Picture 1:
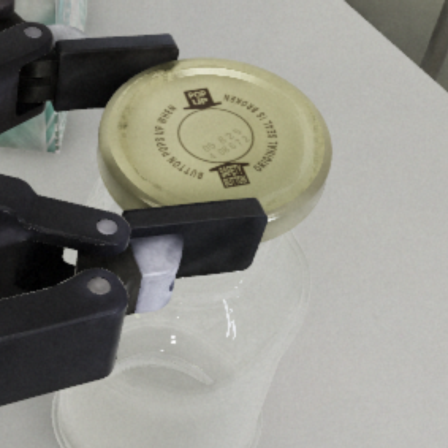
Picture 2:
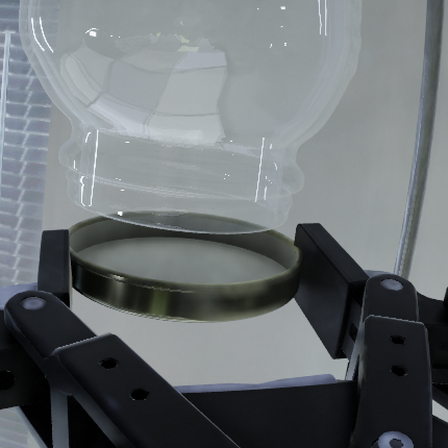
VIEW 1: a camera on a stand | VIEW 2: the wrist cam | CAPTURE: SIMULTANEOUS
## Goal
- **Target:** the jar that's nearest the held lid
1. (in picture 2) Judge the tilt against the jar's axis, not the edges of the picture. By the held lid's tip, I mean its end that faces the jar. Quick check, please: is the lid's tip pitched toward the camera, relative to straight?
Yes

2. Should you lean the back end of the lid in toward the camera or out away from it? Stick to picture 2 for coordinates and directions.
toward

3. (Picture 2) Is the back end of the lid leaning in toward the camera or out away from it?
away

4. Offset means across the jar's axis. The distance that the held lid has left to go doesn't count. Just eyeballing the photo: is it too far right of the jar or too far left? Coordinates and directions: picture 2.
It's too far right.

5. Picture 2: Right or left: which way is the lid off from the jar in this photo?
It's off to the right.

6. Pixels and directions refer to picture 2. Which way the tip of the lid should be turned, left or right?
It should be turned to the right.

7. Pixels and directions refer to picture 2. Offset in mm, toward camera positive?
-7.1 mm

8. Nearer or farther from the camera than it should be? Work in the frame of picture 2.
farther

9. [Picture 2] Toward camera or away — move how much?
7.1 mm toward the camera.
